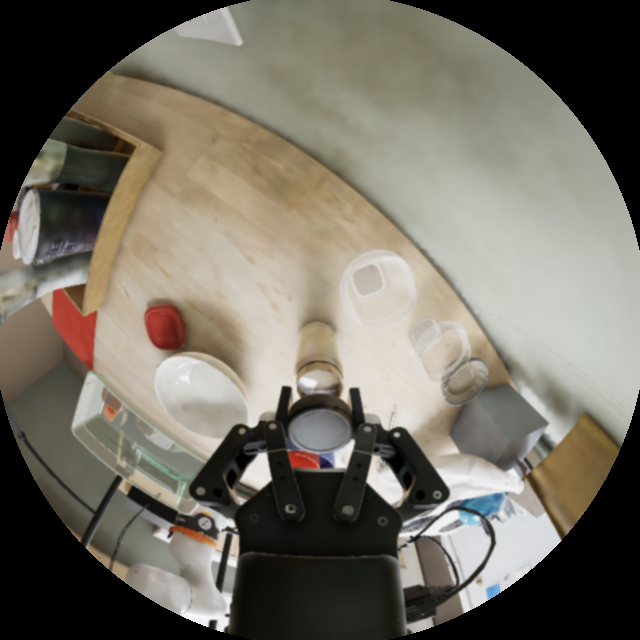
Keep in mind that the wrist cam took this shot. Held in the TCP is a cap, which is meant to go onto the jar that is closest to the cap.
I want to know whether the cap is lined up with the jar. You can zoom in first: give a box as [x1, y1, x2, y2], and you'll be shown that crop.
[250, 340, 380, 470]
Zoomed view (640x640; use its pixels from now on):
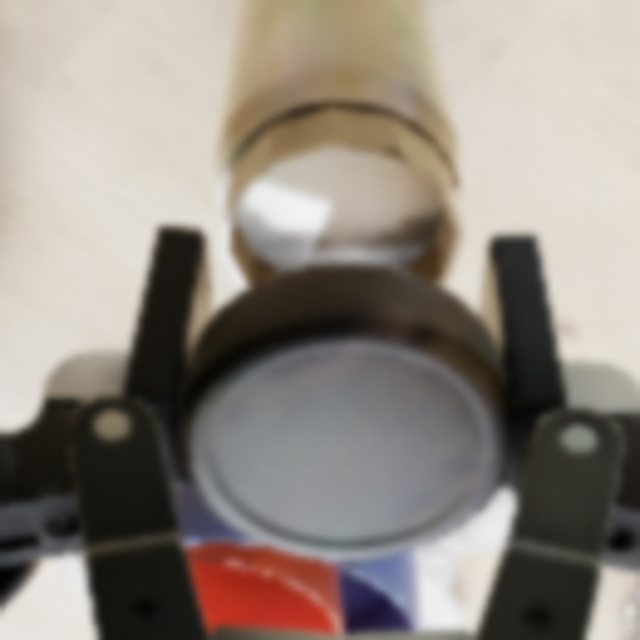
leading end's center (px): (345, 391)
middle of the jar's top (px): (340, 243)
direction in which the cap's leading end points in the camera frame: [-0.03, -0.21, 0.98]
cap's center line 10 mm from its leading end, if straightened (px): (346, 438)
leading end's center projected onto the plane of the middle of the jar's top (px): (341, 256)
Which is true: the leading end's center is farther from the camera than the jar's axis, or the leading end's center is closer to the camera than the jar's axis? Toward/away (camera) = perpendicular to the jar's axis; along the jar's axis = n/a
farther
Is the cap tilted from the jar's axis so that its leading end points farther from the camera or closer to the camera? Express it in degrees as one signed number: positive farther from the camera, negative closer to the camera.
7.7
